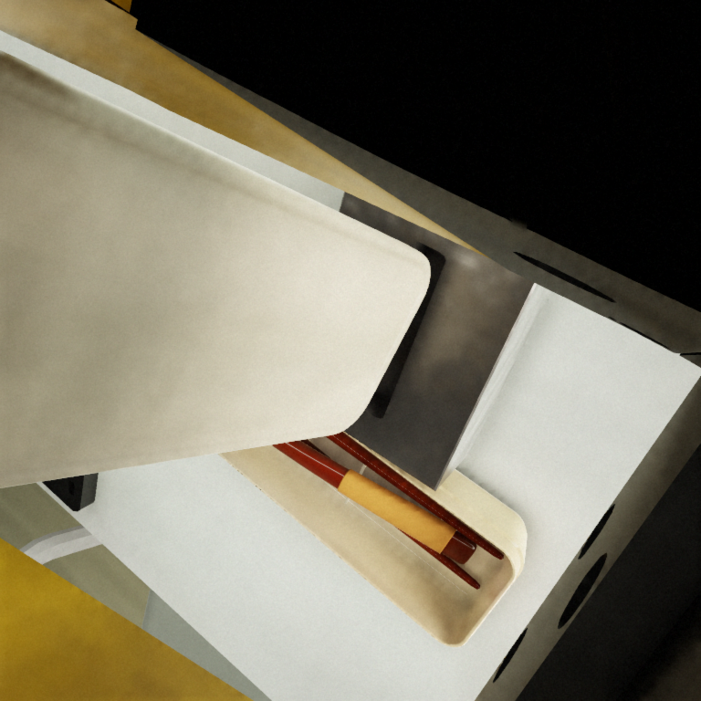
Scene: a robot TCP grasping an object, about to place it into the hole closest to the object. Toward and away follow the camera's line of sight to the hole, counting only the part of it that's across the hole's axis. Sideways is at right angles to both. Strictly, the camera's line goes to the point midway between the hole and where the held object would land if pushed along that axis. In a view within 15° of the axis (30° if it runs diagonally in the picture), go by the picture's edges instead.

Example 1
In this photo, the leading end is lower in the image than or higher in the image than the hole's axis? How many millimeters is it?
Lower, 1.0 mm

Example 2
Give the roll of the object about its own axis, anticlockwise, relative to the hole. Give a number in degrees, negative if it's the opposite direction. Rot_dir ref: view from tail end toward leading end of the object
-1

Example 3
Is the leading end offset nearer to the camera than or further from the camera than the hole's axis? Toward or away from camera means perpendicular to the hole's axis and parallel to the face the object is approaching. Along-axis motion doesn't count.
Nearer

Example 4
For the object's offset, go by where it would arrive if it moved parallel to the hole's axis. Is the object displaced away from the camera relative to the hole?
No

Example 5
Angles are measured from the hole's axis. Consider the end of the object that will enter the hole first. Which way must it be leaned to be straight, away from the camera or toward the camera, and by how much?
Toward the camera, 8°

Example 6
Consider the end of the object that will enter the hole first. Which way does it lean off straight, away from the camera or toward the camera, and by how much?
Away from the camera, 8°

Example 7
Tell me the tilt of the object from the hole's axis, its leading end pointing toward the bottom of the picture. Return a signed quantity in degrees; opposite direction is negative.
15

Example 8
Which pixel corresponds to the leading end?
(387, 346)

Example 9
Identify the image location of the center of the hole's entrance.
(398, 336)

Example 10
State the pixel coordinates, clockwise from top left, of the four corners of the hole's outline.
(416, 240), (448, 255), (382, 421), (356, 405)

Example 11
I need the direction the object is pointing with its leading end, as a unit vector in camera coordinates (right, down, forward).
[0.52, 0.04, 0.85]

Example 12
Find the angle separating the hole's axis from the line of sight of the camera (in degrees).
30°

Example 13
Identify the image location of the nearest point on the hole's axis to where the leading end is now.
(382, 344)

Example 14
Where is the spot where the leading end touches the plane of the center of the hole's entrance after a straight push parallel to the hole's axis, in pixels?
(403, 338)
